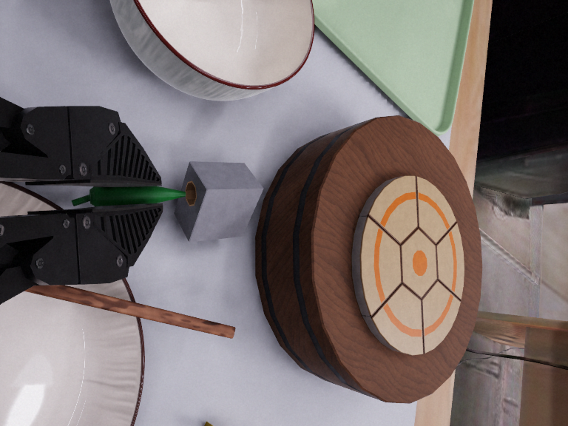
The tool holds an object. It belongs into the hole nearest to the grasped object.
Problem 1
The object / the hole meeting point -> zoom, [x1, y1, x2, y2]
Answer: [110, 170, 210, 270]
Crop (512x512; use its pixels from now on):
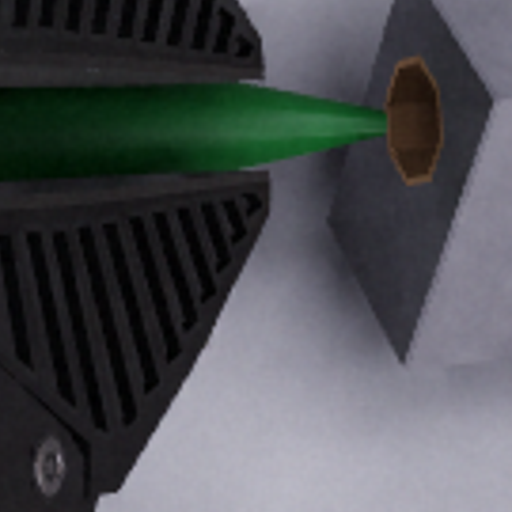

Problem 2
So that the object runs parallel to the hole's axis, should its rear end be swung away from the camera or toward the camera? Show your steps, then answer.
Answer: Leading end at [384, 122]
30 mm back along its center line: [93, 131]
If it were straight, that would be at [103, 129]
The difference has a component of 13.0 px away from the camera
At about 3.15 px/mm, that's 13.0 / 3.15 = 4.1 mm
Its rear end leans asin(4.1 / 30) = 8° that way, so its leading end points toward the camera
Final answer: Toward

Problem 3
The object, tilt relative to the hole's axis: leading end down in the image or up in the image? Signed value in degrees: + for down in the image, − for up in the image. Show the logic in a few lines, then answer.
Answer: Leading end at [384, 122]
30 mm back along its center line: [93, 131]
If it were straight, that would be at [103, 129]
The difference has a component of 1.3 px down in the image
At about 9.93 px/mm, that's 1.3 / 9.93 = 0.1 mm
Its rear end leans asin(0.1 / 30) = 0° that way
Final answer: 0
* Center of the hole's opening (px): [413, 121]
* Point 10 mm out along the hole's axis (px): [327, 123]
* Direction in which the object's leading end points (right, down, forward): [0.86, -0.06, 0.51]
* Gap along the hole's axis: 3.6 mm
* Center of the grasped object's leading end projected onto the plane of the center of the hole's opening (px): [415, 121]
